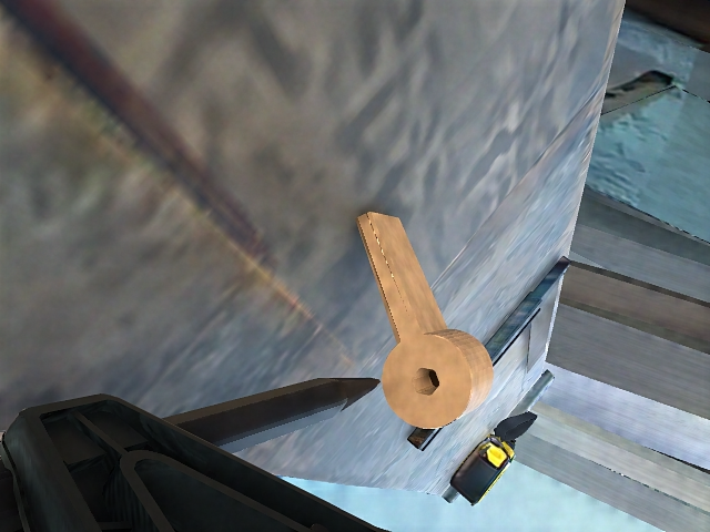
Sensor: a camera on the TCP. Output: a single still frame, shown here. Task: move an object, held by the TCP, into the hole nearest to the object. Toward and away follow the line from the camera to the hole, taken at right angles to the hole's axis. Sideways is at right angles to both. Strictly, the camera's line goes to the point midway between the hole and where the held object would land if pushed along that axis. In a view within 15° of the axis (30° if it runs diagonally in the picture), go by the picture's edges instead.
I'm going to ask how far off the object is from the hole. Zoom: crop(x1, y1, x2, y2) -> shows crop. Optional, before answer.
crop(300, 310, 450, 460)
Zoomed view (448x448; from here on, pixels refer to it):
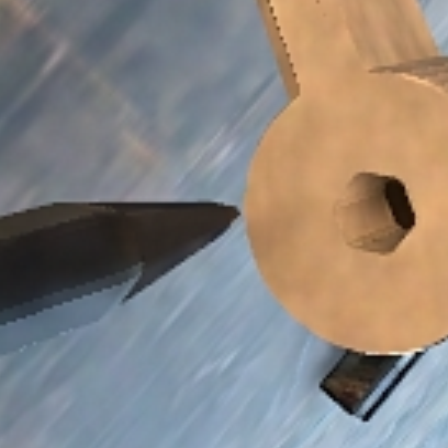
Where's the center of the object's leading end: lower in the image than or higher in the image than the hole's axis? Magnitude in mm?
3.2 mm higher
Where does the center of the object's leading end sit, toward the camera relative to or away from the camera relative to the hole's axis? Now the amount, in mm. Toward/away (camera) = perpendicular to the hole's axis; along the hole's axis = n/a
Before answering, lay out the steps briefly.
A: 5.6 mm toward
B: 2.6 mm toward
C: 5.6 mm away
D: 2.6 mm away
Leading end at [233, 212], hole at [374, 213]
Gap along the axis ≈ 11.4 mm
Pushed straight in, it lands at [290, 194]
Its miss has a component of 73.2 px away from the camera
Scale that way ≈ 13.08 px/mm
Offset = 73.2 / 13.08 = 5.6 mm
Answer: C
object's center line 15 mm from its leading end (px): [132, 244]
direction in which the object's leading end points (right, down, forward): [0.45, 0.00, 0.90]
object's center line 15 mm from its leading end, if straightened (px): [146, 240]
